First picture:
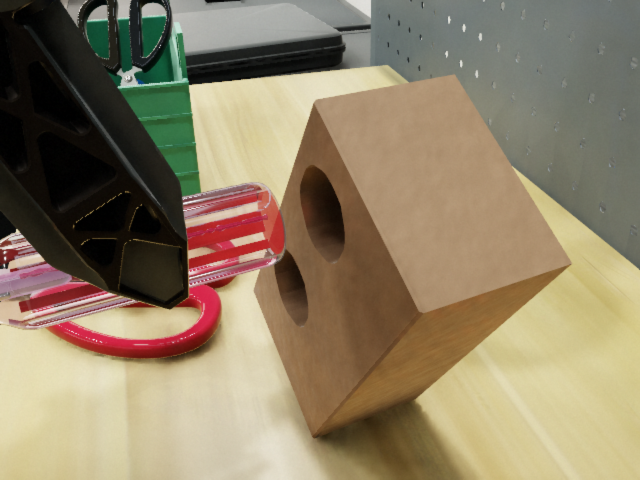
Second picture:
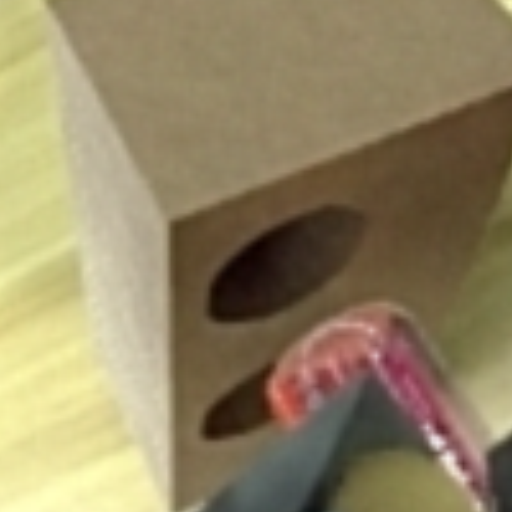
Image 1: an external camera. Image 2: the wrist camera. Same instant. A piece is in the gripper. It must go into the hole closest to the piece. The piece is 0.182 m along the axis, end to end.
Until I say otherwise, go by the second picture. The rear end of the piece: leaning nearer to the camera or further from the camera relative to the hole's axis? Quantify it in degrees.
0°
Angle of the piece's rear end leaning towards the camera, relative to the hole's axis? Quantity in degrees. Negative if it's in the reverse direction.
0
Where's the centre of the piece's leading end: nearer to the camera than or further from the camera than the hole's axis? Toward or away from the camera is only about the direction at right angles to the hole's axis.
Nearer
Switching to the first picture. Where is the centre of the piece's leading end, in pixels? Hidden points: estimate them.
(273, 220)
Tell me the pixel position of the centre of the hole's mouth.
(321, 214)
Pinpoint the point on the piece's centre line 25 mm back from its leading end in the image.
(179, 244)
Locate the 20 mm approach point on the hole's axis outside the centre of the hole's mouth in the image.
(251, 232)
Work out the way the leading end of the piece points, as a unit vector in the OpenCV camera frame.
[0.89, -0.24, 0.38]
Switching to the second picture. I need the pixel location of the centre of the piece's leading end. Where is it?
(332, 344)
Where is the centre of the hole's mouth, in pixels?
(288, 266)
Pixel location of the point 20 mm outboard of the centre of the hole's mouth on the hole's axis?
(361, 384)
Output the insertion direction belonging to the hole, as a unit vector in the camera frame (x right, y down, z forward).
[-0.46, -0.69, 0.55]
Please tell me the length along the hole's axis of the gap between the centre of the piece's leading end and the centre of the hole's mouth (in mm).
13.8 mm
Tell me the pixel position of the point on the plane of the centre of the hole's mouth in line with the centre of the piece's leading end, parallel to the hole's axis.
(283, 264)
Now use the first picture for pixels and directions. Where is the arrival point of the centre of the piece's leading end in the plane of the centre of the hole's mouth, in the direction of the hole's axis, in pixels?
(321, 208)
